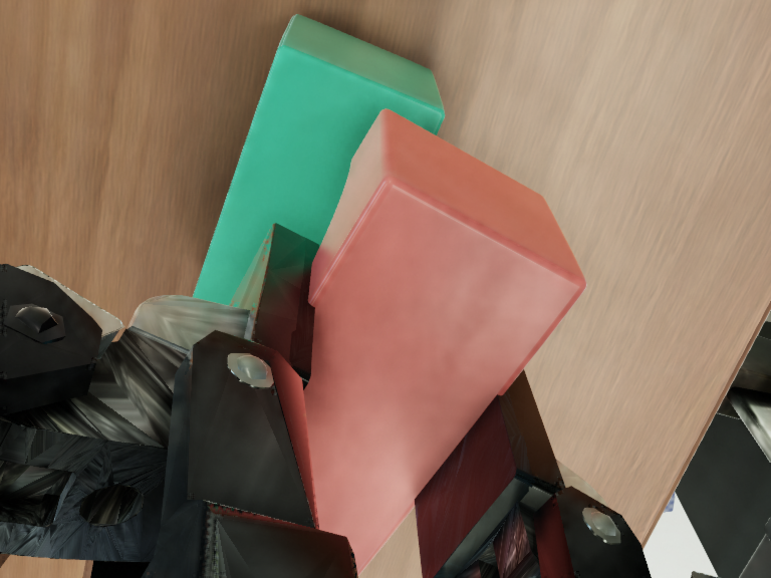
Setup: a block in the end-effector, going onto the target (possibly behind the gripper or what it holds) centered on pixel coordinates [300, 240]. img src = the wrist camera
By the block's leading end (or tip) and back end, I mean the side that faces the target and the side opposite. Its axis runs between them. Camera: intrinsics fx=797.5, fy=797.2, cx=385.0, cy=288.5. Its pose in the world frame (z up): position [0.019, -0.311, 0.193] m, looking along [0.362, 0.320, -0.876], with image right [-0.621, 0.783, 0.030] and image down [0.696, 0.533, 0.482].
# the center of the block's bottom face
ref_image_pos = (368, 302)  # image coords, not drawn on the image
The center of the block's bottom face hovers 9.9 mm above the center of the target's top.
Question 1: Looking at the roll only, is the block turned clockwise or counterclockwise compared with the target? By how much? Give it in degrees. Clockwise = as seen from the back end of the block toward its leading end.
8 degrees clockwise

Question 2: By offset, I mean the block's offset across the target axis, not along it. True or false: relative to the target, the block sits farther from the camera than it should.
True

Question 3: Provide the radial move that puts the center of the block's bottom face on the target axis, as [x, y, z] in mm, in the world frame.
[1.8, -13.1, 0.0]

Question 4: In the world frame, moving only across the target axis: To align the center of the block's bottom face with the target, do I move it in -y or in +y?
-y

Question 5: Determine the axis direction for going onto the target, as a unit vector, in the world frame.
[0.00, 0.00, -1.00]

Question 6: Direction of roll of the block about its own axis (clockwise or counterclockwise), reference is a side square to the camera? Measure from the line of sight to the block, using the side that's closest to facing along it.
Clockwise

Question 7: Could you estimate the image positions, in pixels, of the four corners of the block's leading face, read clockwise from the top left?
(383, 103), (546, 196), (356, 458), (211, 396)

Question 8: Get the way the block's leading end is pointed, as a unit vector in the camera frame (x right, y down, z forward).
[-0.02, -0.48, 0.87]

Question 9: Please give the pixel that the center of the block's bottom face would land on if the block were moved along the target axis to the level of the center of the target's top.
(367, 274)

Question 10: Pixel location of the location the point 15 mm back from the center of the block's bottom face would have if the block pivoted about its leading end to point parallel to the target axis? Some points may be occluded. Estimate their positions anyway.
(369, 353)
